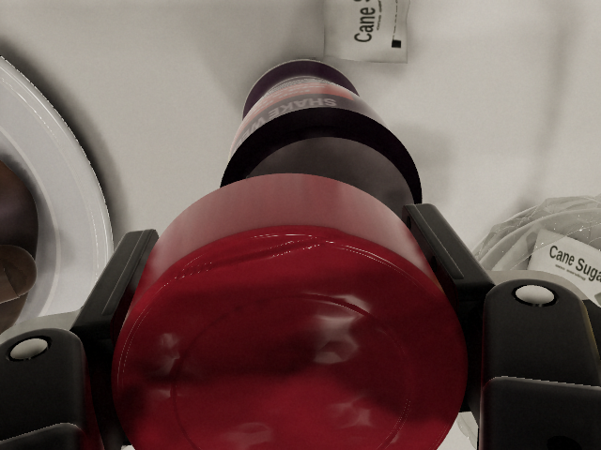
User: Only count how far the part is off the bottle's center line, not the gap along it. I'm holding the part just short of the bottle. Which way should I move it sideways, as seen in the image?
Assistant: Right.

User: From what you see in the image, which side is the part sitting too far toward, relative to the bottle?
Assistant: The left
